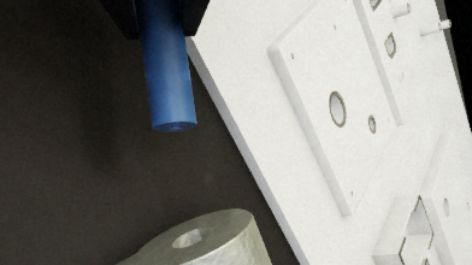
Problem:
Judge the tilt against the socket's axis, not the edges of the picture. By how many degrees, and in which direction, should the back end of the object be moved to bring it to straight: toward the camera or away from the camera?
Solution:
18.1°, toward the camera

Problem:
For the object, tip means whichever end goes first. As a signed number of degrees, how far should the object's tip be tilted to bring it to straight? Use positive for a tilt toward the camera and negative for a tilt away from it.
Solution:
-18.1°

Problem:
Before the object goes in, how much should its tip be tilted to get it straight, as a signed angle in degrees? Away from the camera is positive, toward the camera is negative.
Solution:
+18.1°

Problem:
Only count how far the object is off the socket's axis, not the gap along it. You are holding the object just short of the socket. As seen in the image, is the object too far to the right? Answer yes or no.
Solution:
Yes

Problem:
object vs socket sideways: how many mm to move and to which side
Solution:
8.8 mm, left

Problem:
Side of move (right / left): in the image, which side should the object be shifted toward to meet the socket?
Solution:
Left

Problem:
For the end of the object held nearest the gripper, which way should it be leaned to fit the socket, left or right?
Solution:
left

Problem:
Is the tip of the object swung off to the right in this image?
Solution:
No.

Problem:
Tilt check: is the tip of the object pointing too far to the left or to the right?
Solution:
left
